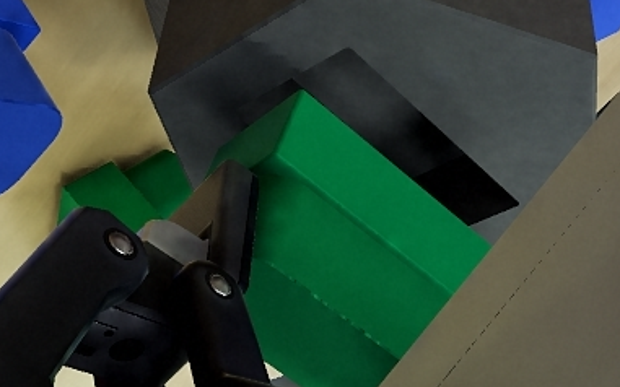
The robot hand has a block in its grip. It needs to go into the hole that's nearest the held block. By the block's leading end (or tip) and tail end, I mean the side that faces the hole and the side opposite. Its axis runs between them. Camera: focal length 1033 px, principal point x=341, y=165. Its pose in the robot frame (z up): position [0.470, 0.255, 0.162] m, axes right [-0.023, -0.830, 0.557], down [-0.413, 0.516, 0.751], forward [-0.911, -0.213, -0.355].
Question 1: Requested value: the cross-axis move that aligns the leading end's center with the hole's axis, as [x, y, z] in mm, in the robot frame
[0.0, -2.9, 2.2]
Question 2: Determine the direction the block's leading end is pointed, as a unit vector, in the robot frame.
[-0.32, -0.72, -0.62]
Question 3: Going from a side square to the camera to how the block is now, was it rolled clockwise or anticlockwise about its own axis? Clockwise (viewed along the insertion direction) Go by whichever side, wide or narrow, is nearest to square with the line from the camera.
Clockwise
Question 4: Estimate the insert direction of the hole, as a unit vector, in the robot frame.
[-0.26, -0.58, -0.77]
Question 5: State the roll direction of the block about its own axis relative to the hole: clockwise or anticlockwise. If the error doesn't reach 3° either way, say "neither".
Anticlockwise
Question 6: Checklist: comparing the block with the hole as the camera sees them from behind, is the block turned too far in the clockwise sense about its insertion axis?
No
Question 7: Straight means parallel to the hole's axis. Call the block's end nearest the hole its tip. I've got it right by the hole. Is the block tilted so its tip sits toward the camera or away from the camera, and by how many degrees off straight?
Tip away from the camera, 4°
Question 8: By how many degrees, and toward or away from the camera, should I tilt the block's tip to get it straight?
4 degrees, toward the camera.
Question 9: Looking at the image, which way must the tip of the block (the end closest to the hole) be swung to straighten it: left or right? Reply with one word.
left
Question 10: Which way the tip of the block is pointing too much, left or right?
It points too much to the right.
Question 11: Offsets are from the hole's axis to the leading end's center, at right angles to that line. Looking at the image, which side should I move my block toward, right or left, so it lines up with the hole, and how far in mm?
Right, 3.7 mm
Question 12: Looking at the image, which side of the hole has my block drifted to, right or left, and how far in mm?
Left, 3.7 mm
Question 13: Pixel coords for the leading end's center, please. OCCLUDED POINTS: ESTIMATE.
x=364, y=205
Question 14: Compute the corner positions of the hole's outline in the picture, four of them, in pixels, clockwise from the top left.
x=231, y=111, x=348, y=46, x=521, y=204, x=409, y=250
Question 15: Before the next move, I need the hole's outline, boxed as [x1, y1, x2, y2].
[231, 46, 521, 250]
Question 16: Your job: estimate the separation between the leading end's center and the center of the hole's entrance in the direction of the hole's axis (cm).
1.35
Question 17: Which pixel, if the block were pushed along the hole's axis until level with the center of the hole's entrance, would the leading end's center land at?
x=366, y=159
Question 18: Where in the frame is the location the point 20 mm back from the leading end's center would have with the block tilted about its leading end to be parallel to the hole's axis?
x=360, y=280
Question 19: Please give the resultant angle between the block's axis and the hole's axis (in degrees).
12
